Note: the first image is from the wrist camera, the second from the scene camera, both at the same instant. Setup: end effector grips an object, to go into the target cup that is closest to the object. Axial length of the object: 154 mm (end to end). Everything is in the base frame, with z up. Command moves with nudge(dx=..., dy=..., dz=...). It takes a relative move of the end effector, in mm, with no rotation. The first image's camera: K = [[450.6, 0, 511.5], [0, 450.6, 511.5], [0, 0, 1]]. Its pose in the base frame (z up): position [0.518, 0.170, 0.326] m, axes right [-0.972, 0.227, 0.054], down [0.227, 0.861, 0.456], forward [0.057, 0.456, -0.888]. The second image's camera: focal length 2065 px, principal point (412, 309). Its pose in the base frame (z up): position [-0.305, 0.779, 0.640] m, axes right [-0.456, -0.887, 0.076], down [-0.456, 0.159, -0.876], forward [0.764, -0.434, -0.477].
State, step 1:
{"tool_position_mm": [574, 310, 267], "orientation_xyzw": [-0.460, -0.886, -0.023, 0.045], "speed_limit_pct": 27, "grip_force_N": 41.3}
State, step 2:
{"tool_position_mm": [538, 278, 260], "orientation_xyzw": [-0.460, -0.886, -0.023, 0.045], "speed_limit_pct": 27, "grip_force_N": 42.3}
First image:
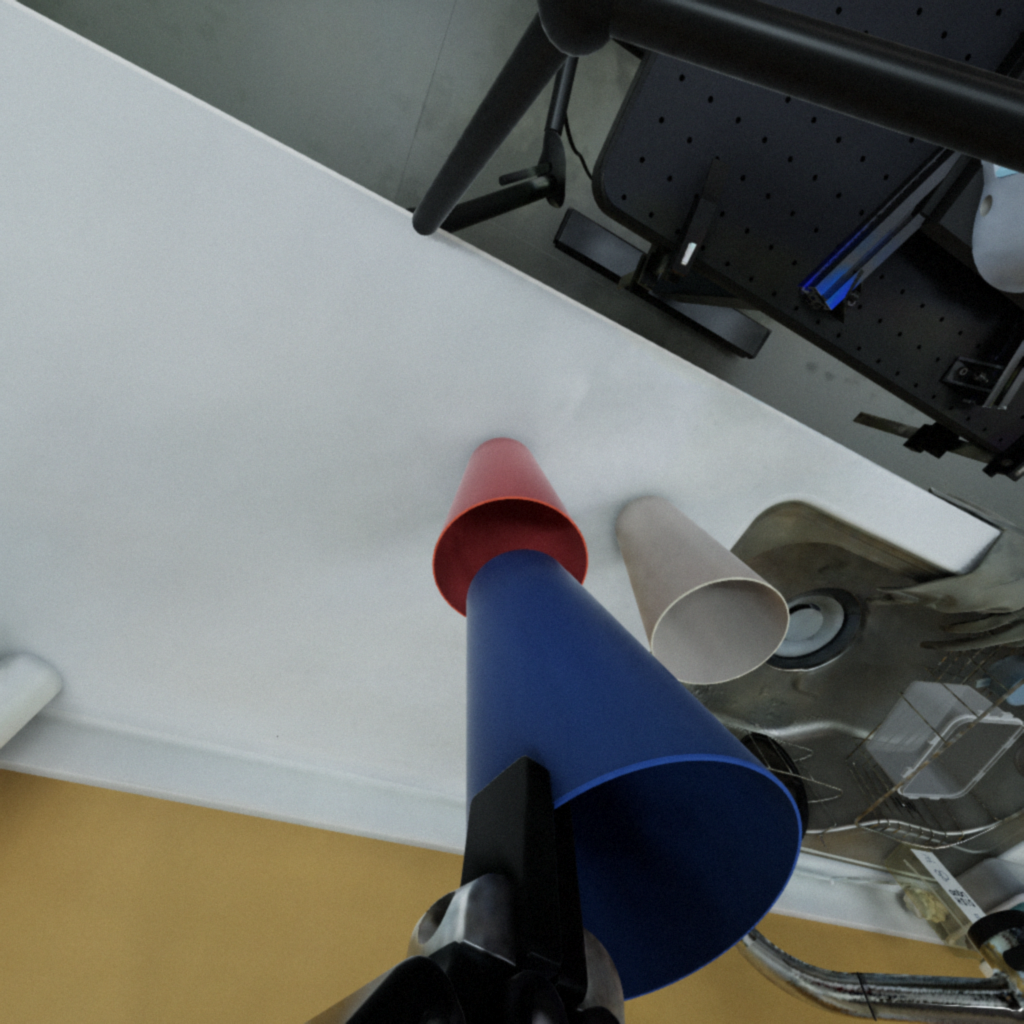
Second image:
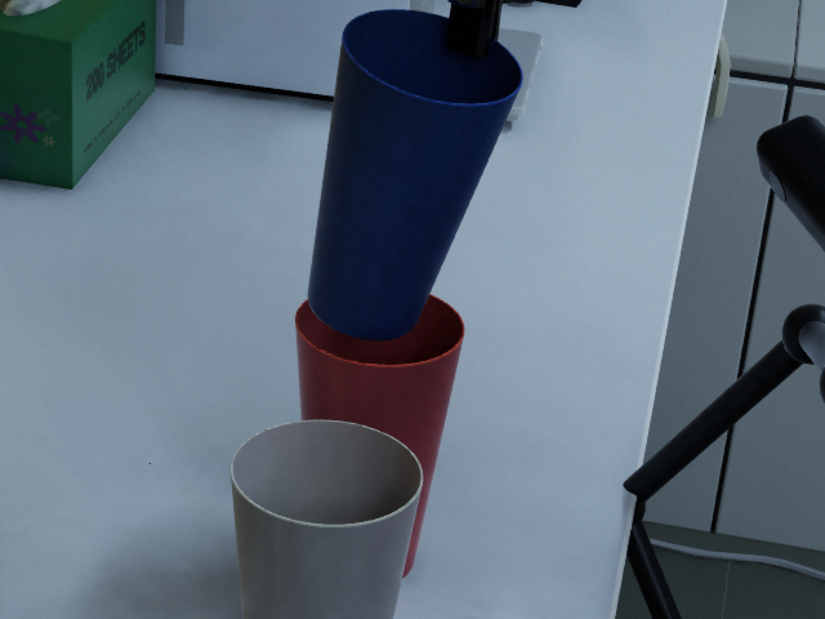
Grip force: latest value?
42.3 N
